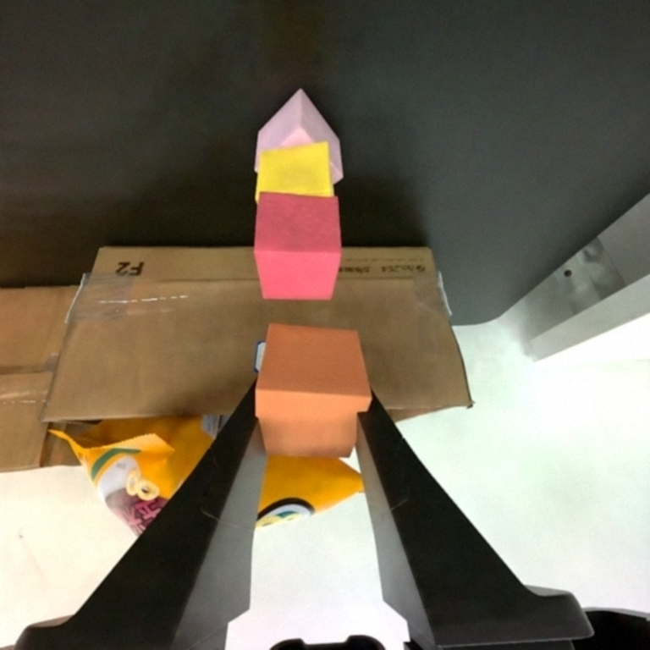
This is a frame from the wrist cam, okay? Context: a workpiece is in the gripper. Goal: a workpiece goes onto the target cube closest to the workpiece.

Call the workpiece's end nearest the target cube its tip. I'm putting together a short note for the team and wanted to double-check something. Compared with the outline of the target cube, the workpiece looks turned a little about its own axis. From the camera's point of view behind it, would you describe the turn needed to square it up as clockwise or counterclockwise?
Counterclockwise
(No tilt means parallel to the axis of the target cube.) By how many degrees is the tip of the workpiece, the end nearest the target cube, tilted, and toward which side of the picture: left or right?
2° to the right
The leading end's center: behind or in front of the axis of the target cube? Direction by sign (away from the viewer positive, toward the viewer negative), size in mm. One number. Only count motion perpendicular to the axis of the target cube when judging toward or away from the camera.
9.4
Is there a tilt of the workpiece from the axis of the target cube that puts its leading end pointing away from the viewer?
yes
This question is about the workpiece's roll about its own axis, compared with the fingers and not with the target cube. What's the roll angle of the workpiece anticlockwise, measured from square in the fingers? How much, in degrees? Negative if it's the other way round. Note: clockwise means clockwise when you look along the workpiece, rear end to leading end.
-10
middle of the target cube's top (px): [298, 279]
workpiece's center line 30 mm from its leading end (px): [308, 416]
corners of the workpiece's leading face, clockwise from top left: [270, 321], [357, 329], [342, 387], [267, 382]
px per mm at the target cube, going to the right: 2.2
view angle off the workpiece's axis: 42°
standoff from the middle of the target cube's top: 34.3 mm
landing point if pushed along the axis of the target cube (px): [308, 290]
